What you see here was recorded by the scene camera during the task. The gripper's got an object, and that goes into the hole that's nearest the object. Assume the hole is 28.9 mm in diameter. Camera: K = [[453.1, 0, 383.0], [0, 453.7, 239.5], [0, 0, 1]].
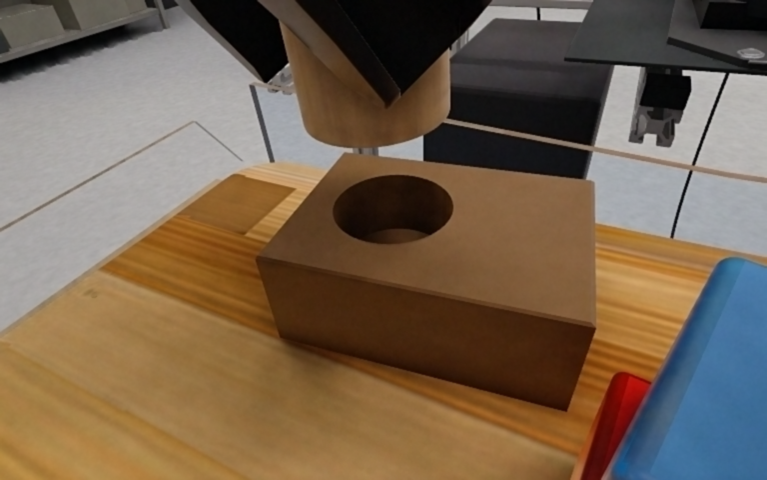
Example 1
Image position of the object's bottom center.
(376, 114)

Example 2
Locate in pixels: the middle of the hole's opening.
(392, 205)

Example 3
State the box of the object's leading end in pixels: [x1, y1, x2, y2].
[304, 85, 450, 149]

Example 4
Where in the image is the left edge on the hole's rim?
(332, 210)

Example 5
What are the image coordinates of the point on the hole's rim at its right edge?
(452, 201)

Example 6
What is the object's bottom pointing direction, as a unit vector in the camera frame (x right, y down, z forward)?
[0.11, 0.77, 0.63]

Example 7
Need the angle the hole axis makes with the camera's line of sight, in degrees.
55.5

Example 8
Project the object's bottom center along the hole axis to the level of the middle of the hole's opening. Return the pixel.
(384, 222)

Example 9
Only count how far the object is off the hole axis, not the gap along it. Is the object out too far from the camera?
No

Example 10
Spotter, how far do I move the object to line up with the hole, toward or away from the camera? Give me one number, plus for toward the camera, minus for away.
-6.5 mm

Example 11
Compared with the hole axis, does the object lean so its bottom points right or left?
Right

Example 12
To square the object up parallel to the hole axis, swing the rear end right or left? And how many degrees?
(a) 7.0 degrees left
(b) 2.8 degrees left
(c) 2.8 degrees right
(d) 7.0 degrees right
c
